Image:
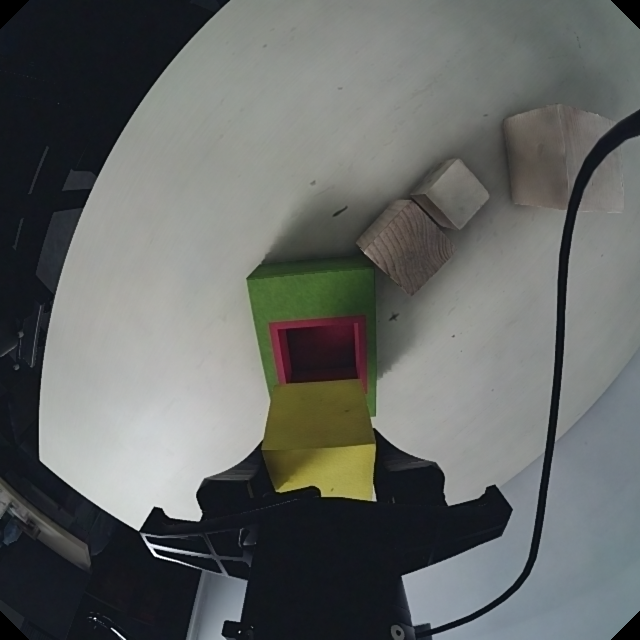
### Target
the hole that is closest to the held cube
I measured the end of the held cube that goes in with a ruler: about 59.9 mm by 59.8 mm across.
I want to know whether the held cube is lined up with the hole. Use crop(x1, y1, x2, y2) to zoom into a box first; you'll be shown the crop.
crop(180, 250, 470, 540)
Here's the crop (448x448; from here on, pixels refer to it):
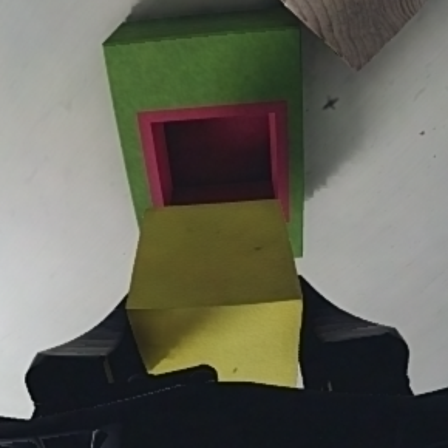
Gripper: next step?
Move the held cube 24.5 mm toward the viewer. Then push it straight in.
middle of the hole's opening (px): (217, 172)
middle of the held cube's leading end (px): (216, 254)
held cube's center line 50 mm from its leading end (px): (219, 337)
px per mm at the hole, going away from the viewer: 1.7
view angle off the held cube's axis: 41°
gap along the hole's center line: 35.4 mm
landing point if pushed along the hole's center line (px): (217, 211)
